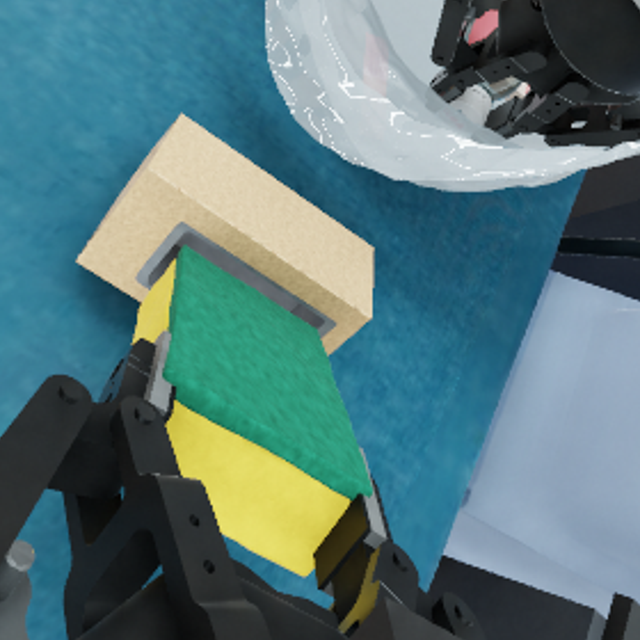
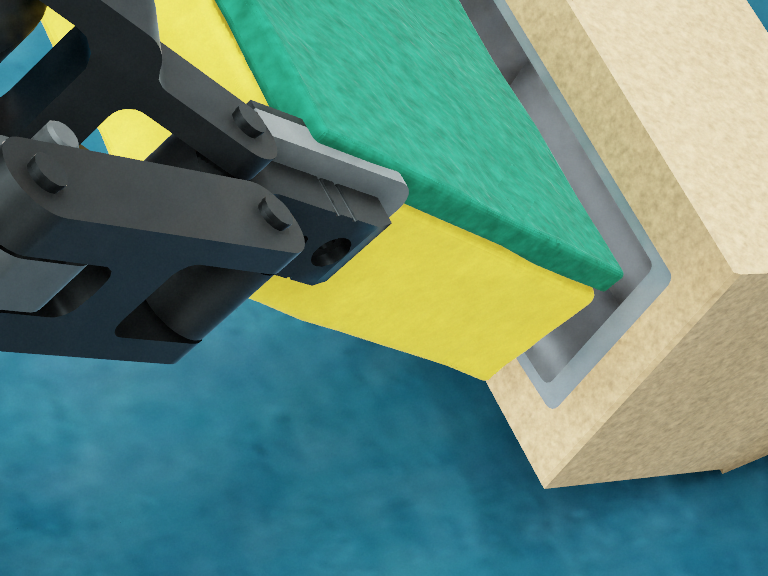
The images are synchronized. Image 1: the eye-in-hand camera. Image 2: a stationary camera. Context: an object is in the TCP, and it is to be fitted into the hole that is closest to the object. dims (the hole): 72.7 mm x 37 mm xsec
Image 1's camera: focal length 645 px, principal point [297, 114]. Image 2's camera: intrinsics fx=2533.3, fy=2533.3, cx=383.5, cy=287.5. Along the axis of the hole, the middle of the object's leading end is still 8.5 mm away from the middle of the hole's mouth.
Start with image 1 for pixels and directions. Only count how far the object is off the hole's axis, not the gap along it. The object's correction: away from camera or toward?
Toward the camera.
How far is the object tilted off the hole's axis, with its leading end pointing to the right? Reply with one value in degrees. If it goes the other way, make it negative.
-9
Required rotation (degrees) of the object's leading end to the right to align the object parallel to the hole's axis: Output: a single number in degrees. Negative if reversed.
9
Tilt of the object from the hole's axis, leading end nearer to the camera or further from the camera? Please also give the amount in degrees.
21 deg further
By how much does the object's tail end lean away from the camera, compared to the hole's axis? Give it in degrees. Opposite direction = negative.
-21
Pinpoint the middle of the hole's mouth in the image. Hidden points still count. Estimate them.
[234, 301]
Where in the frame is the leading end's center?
[229, 318]
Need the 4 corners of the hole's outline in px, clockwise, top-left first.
[187, 228], [326, 321], [276, 366], [142, 281]
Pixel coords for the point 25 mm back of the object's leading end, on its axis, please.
[231, 347]
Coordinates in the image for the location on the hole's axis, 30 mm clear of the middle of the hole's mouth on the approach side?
[219, 354]
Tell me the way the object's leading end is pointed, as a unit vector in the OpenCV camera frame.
[-0.13, -0.14, 0.98]
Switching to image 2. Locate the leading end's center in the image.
[470, 184]
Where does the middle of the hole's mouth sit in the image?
[507, 176]
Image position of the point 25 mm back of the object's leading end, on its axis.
[400, 150]
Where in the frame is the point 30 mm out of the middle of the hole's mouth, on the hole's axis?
[382, 177]
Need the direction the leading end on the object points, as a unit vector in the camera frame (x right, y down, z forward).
[0.52, 0.20, 0.83]
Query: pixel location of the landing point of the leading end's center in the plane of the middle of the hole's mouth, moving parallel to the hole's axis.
[504, 184]
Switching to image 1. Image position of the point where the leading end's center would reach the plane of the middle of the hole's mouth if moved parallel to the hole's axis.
[233, 304]
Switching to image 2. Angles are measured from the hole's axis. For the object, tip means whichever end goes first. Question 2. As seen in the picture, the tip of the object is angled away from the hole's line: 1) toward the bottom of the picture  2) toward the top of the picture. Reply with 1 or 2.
1
